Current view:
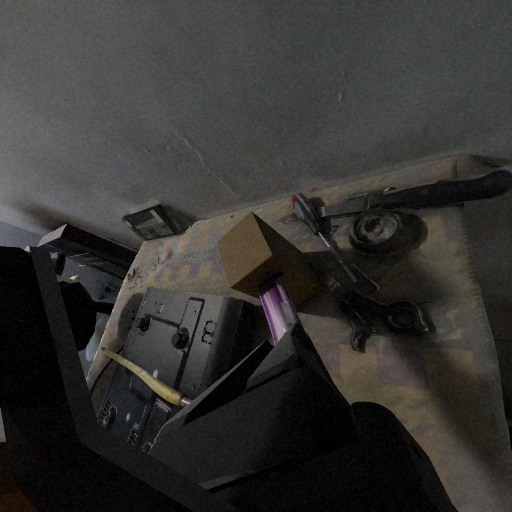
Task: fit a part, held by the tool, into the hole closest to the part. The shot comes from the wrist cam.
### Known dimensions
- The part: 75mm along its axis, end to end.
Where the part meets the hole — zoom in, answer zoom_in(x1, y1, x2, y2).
zoom_in(230, 250, 330, 350)
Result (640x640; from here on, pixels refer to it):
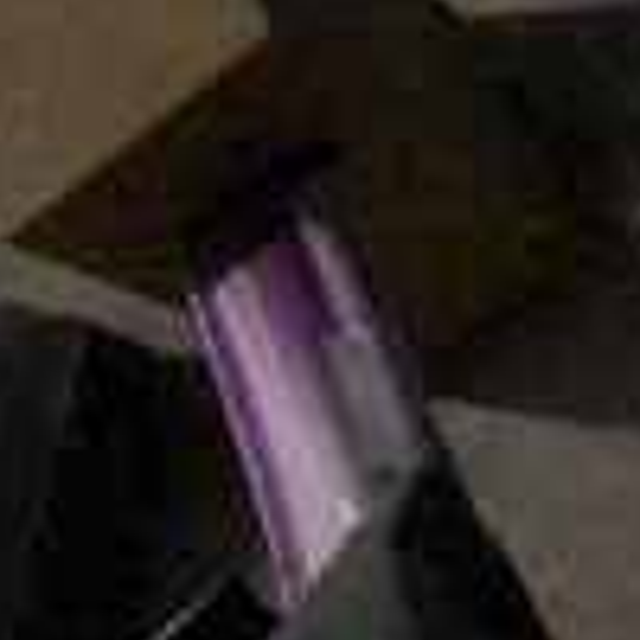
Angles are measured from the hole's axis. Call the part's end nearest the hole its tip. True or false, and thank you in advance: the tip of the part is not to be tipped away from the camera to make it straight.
True
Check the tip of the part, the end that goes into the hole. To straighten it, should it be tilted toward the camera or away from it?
Toward the camera
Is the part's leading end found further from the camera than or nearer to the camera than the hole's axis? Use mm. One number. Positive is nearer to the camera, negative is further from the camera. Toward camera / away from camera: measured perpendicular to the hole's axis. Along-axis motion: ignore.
+2
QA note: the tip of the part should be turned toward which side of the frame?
Left
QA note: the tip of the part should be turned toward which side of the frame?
Left
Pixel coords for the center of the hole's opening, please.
(258, 197)
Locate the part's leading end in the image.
(247, 219)
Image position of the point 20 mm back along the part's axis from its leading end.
(296, 354)
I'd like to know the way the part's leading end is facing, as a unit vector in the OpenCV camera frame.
[-0.24, -0.70, 0.67]
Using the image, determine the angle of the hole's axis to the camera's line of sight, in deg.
58.4
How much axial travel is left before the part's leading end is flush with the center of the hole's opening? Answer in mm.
4 mm
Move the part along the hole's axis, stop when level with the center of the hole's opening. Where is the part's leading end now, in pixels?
(238, 197)
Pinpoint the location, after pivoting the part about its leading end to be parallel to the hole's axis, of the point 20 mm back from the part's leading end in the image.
(304, 356)
